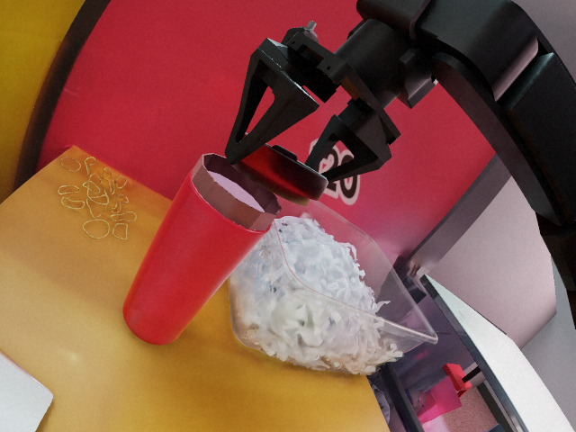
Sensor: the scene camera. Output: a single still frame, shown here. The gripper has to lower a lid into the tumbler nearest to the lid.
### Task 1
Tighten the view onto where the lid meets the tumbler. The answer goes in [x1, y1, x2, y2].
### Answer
[160, 130, 330, 300]
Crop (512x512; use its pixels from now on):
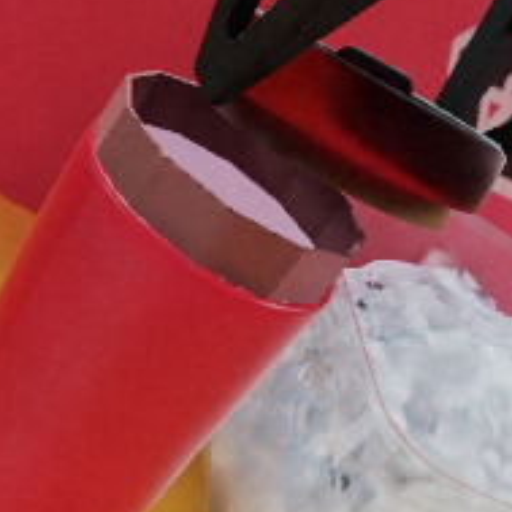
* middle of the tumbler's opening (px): (248, 158)
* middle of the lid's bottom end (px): (326, 161)
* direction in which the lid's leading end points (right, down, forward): [-0.49, 0.85, 0.19]
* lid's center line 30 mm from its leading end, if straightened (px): (393, 74)
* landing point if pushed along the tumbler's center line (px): (305, 188)
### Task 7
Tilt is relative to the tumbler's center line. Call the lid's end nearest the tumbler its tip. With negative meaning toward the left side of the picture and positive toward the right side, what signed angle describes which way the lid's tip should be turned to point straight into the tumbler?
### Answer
-8°
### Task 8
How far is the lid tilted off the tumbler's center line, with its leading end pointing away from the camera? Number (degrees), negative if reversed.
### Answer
-8
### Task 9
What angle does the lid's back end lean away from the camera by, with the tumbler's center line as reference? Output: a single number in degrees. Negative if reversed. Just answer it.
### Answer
8
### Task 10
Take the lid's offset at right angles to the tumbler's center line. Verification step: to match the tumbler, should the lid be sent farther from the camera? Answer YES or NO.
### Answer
NO
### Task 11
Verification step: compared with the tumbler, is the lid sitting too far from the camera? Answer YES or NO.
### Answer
YES
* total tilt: 11°
